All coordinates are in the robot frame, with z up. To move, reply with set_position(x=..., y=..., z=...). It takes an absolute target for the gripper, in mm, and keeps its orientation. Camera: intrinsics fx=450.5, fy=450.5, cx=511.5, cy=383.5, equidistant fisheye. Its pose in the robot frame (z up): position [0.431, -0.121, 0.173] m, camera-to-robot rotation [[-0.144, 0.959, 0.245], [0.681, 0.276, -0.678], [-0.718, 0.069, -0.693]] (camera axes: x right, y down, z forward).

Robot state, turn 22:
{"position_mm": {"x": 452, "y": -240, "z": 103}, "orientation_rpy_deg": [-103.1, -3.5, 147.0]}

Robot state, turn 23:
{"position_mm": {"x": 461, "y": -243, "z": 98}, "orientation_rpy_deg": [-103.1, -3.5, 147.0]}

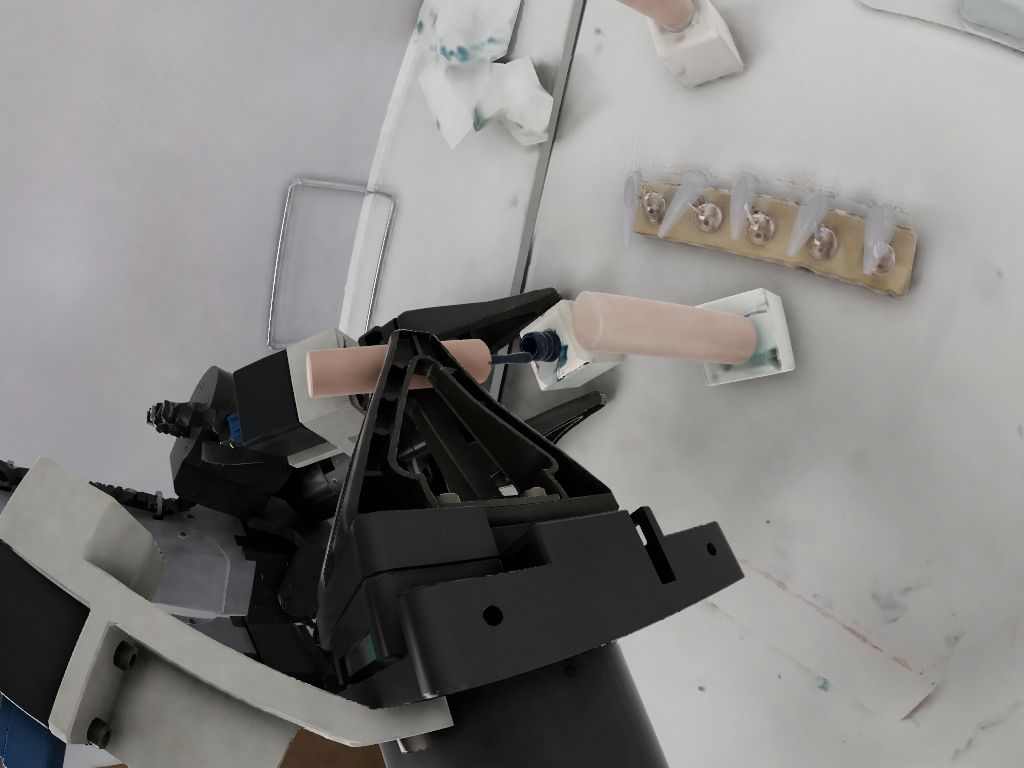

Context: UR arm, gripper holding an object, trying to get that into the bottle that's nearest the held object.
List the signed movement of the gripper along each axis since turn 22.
{"x": 9, "y": -3, "z": -5}

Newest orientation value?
[-103.1, -3.5, 147.0]

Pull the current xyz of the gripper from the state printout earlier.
{"x": 461, "y": -243, "z": 98}
